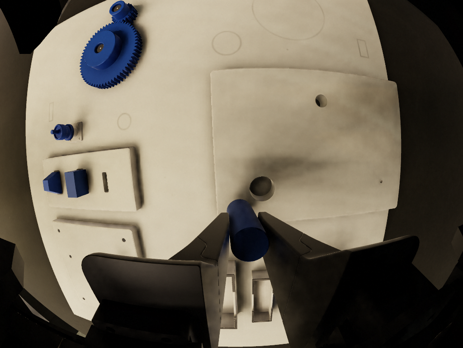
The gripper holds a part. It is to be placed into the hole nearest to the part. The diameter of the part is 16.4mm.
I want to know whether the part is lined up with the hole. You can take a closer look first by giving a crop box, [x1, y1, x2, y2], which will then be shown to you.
[170, 140, 300, 270]
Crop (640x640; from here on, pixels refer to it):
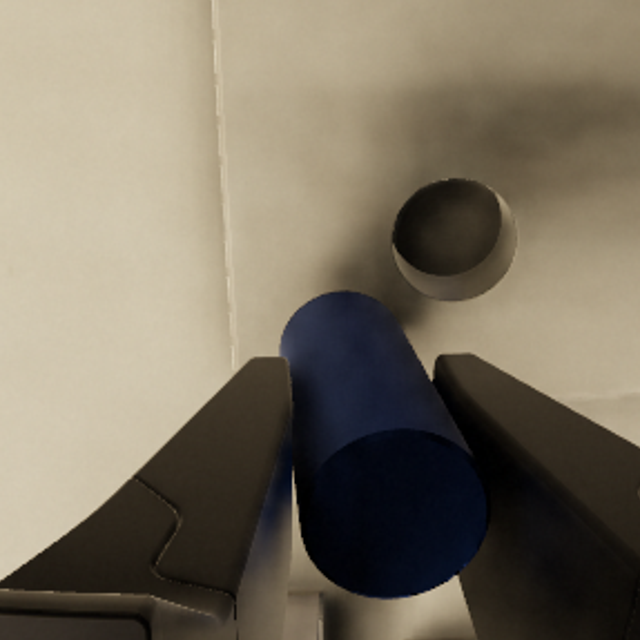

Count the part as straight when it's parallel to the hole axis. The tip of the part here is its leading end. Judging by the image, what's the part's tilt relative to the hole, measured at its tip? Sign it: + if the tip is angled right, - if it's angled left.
-6°

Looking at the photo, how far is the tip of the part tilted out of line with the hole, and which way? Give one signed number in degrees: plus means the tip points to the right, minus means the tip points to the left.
-6°

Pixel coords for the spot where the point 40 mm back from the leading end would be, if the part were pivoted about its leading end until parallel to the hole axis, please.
(339, 487)

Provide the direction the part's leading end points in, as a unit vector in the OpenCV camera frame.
[-0.06, -0.12, 0.99]

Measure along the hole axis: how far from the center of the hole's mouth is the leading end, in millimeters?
Hard to tell from nearly end-on: about 0 to 10 mm. A look from the side would settle it.

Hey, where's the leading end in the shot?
(342, 350)

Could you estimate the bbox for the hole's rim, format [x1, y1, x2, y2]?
[392, 179, 516, 300]

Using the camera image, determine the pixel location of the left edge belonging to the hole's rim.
(393, 252)

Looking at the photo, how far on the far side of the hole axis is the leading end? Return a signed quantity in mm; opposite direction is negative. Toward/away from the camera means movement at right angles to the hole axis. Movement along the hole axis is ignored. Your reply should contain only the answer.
9.9

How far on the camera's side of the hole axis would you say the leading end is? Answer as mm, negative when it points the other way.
-9.9
